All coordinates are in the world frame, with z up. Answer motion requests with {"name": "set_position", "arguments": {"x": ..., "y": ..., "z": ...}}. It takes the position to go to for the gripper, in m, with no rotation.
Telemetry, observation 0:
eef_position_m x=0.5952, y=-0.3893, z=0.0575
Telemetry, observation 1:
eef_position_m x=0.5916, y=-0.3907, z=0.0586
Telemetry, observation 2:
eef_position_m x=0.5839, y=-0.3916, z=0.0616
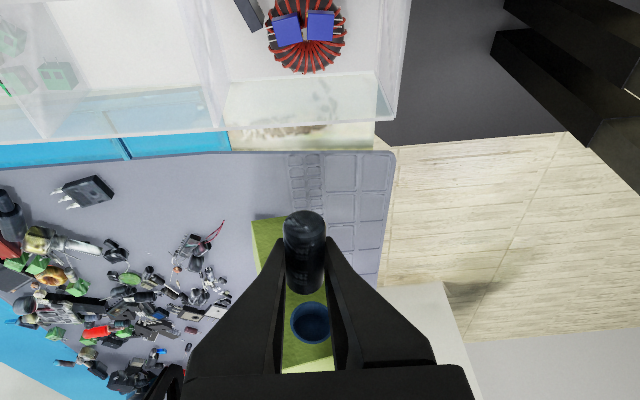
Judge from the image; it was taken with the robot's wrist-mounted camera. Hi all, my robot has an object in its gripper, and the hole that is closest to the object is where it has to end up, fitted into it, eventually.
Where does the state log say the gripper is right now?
x=0.5839, y=-0.3916, z=0.0616
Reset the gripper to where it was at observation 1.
{"name": "set_position", "arguments": {"x": 0.5916, "y": -0.3907, "z": 0.0586}}
